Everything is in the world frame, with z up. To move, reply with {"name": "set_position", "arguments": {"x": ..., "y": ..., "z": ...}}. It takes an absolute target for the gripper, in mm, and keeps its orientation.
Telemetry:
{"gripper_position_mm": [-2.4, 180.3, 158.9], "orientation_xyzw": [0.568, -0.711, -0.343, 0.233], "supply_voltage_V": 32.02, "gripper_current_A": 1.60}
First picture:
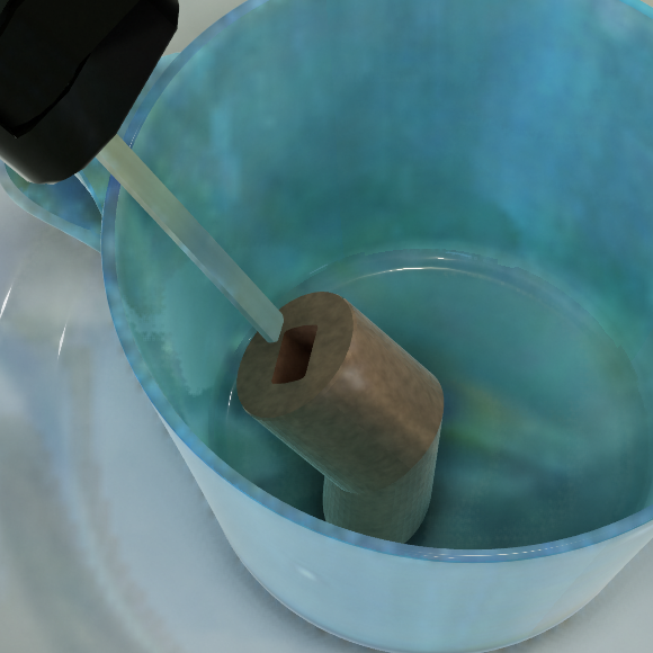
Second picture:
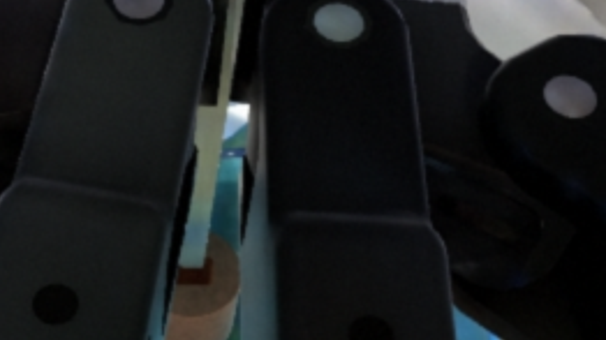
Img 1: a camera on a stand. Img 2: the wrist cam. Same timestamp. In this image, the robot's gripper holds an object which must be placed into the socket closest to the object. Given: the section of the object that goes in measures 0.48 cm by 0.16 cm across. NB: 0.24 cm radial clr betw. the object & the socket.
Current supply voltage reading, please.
32.02 V

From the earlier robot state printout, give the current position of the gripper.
[-2.4, 180.3, 158.9]

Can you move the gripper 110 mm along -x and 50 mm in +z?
{"name": "set_position", "arguments": {"x": -112.4, "y": 180.3, "z": 208.9}}
